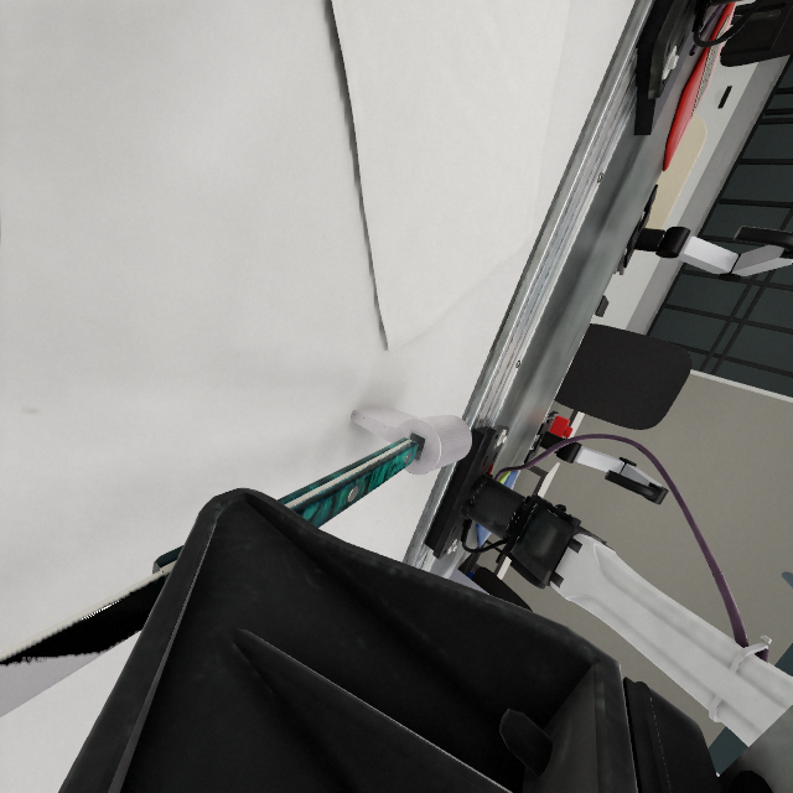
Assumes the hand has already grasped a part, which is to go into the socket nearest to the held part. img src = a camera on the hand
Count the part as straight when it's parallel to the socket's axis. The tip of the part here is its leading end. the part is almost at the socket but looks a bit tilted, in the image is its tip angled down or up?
its tip is angled up.
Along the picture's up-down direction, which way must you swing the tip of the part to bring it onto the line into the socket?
Downward
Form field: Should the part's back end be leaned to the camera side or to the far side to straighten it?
The back end should be leaned 5° to the far side.
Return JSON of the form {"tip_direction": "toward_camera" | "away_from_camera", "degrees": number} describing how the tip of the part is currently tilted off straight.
{"tip_direction": "away_from_camera", "degrees": 5}
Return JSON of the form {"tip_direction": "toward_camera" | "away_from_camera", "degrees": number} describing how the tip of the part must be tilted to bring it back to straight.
{"tip_direction": "toward_camera", "degrees": 5}
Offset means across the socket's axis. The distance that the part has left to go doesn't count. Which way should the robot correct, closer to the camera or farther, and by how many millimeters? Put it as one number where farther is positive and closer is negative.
+1.6 mm
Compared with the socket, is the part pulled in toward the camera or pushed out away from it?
Pulled in
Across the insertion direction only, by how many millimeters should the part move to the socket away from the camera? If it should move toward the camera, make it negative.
+1.6 mm
